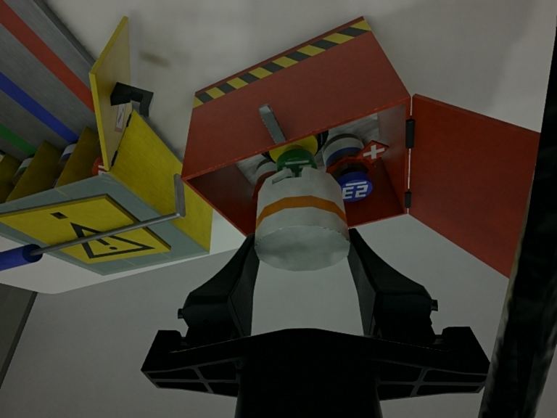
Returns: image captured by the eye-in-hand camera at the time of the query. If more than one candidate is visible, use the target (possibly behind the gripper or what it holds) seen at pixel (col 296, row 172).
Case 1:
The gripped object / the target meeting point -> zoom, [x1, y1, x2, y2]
[230, 150, 370, 290]
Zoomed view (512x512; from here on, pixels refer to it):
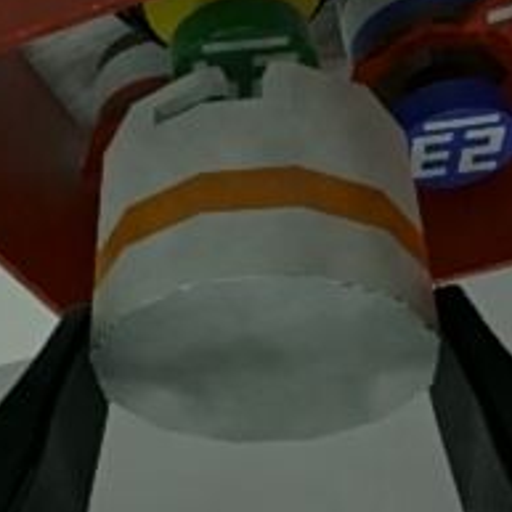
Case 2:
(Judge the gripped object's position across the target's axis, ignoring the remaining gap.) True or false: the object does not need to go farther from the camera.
True
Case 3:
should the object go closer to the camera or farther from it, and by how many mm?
closer to the camera, 5 mm
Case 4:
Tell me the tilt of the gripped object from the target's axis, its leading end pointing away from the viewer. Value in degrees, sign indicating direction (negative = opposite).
+3.9
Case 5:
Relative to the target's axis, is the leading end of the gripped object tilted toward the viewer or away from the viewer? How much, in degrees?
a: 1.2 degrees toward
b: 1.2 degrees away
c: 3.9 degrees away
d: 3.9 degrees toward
c
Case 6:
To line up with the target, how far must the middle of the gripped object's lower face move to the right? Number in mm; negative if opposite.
+1
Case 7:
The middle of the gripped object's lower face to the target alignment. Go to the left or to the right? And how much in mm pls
1 mm right
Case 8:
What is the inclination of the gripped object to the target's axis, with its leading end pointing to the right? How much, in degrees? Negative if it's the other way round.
+4.4
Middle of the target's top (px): [245, 81]
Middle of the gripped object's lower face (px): [254, 168]
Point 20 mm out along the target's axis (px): [256, 152]
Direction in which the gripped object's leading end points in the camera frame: [0.01, -0.80, 0.61]
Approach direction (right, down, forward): [-0.07, -0.83, 0.56]
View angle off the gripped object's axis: 50.1 degrees
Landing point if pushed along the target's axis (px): [243, 96]
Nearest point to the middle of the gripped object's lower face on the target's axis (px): [256, 154]
